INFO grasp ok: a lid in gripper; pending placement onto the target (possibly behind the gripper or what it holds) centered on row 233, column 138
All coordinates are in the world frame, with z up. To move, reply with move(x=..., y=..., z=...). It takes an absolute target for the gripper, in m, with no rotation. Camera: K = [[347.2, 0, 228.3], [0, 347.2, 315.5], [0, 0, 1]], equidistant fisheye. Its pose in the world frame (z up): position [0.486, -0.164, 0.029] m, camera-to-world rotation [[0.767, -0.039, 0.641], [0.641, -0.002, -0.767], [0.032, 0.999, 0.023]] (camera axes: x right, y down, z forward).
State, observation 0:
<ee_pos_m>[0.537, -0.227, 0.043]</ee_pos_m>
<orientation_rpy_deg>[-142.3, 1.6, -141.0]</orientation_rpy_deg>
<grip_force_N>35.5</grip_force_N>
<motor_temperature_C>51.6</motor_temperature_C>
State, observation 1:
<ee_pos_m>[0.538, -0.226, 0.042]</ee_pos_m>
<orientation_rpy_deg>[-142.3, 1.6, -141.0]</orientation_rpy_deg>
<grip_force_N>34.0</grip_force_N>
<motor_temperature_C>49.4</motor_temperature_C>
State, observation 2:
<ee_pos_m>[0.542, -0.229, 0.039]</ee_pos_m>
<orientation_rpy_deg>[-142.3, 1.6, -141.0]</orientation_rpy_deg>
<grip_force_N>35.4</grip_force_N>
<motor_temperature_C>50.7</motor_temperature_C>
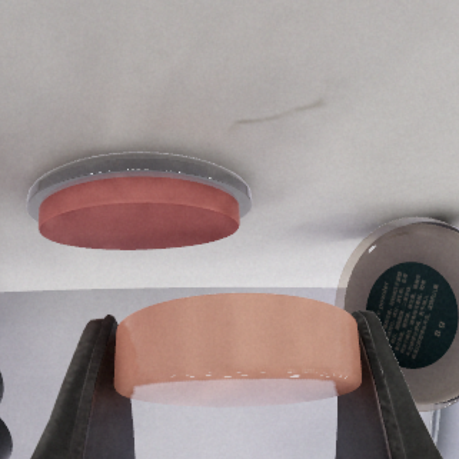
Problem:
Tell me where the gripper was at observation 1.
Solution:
[0.538, -0.226, 0.042]
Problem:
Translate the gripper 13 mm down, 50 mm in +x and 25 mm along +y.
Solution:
move(x=0.592, y=-0.204, z=0.026)
